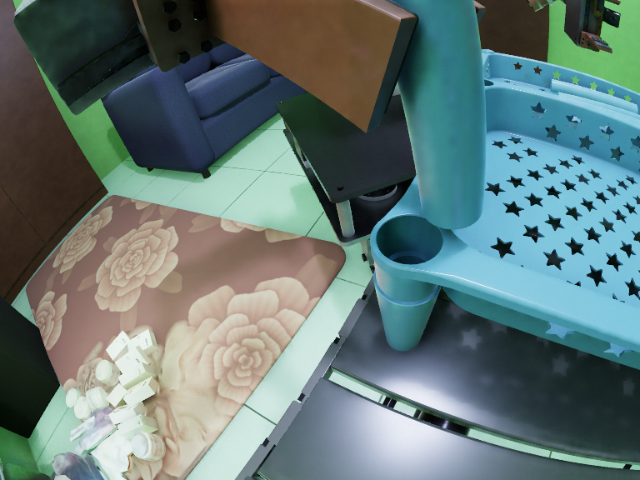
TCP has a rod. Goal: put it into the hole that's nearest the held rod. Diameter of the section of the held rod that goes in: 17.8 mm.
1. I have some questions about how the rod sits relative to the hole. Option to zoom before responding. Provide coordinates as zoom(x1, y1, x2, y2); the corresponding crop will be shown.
zoom(270, 0, 640, 370)
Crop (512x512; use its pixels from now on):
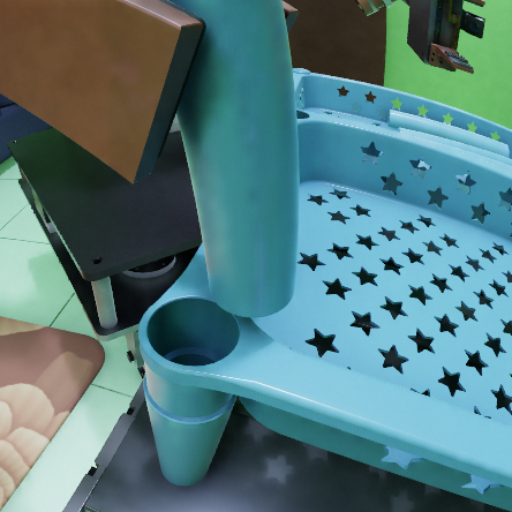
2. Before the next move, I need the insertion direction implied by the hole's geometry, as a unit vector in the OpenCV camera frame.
[0.21, 0.68, 0.70]
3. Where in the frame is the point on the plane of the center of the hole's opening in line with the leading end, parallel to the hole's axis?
[249, 312]
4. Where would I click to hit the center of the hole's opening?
[193, 328]
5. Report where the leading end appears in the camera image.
[252, 290]
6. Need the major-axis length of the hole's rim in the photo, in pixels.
93 px
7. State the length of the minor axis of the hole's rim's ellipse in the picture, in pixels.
69 px
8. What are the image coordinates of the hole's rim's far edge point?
[198, 296]
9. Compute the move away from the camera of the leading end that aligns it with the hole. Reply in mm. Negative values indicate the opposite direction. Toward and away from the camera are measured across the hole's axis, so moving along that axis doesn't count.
-6.2
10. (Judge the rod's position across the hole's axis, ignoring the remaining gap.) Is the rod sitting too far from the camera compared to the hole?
Yes
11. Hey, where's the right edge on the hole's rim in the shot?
[239, 332]
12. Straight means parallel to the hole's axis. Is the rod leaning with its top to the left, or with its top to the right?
Top to the left
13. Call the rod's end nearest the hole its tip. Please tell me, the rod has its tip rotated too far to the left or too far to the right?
Too far to the right.
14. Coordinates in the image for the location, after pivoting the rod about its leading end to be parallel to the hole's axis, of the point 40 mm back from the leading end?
[264, 90]
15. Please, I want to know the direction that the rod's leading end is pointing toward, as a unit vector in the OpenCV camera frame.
[0.31, 0.69, 0.65]
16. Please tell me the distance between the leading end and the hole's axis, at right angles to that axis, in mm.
13.1 mm
